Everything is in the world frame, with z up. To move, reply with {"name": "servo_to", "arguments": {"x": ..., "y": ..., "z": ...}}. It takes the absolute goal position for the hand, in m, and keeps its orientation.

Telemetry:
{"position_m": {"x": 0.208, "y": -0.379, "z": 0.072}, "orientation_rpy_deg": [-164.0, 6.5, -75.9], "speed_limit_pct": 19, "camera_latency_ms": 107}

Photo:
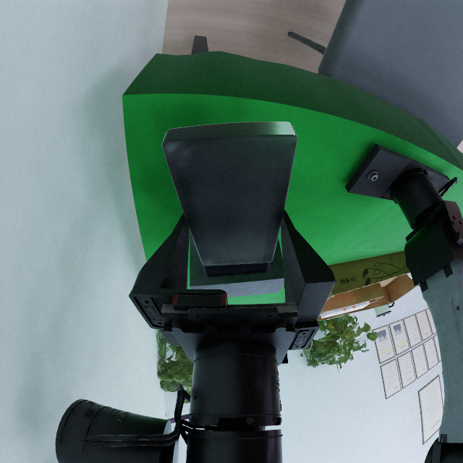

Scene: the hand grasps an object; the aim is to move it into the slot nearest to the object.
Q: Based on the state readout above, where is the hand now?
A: {"x": 0.208, "y": -0.379, "z": 0.072}
